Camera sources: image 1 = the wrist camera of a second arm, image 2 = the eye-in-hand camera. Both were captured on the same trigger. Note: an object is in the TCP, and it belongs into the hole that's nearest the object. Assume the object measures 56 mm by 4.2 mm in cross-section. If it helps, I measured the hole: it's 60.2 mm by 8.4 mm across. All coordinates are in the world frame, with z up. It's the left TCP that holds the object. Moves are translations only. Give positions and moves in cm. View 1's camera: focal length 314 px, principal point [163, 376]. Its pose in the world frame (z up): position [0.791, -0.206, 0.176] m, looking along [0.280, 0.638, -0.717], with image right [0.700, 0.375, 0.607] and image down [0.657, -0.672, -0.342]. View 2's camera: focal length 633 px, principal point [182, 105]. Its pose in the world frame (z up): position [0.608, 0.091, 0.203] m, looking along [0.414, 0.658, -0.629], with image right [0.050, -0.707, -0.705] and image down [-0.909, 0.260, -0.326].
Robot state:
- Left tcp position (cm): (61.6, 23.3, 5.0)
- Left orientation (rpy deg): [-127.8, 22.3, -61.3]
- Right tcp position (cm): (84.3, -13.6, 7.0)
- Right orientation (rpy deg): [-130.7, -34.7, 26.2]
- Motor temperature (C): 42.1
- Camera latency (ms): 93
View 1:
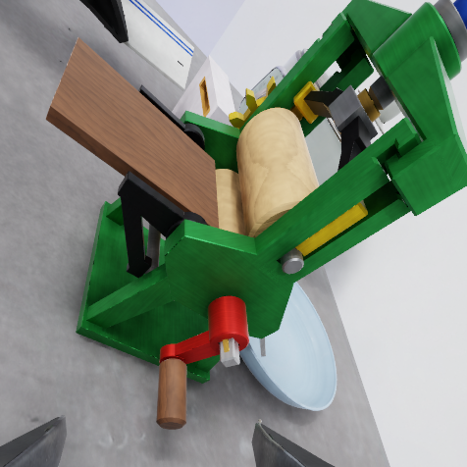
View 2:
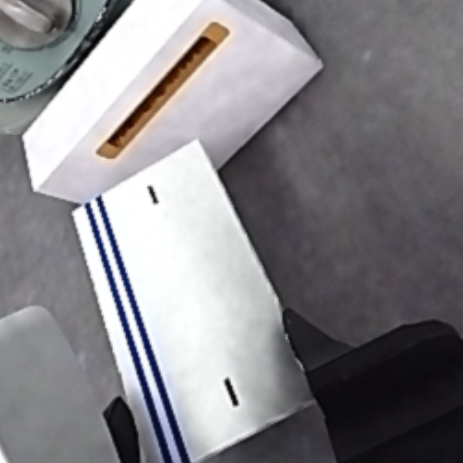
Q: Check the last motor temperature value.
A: 42.1 C
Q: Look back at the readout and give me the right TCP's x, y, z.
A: (84.3, -13.6, 7.0)
